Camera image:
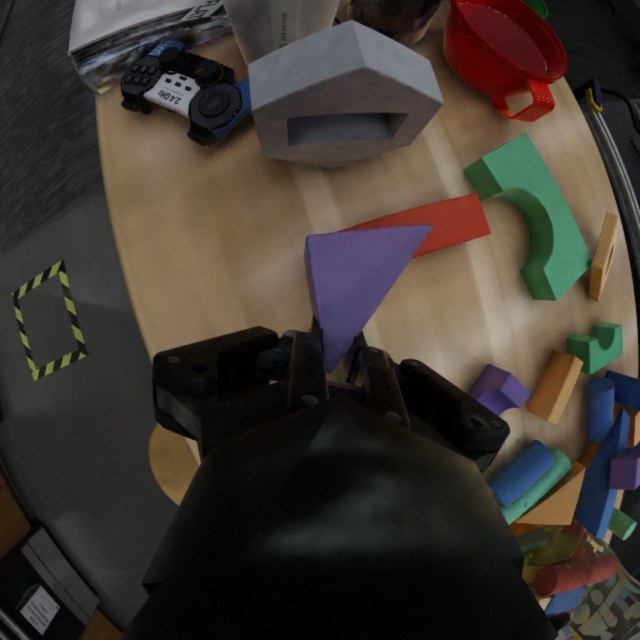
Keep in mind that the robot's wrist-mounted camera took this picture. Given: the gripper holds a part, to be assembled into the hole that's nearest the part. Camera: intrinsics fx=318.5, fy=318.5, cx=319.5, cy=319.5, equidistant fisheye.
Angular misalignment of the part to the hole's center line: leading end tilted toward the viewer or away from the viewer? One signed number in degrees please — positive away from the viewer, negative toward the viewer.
9
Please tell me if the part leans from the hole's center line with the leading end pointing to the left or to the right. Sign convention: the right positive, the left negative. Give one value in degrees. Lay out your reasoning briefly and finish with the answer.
Leading end at (365, 238)
50 mm back along its center line: (380, 319)
If it were straight, that would be at (376, 319)
The difference has a component of 3.8 px to the right
At about 1.66 px/mm, that's 3.8 / 1.66 = 2.3 mm
Its tail end leans asin(2.3 / 50) = 3° that way, so its leading end points to the left
=> -3
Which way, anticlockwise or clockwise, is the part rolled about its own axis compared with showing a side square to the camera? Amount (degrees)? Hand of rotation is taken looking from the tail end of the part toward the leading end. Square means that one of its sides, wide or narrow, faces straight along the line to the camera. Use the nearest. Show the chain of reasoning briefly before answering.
Across its leading end, its midline runs from (304, 245) to (420, 233)
Square to the camera, that would run from (306, 250) to (424, 228)
So it's rolled about 16° clockwise
=> 16° clockwise
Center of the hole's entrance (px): (345, 128)
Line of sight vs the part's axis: 73°
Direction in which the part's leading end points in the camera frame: [-0.16, -0.99, 0.06]
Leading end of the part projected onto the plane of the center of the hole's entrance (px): (345, 128)
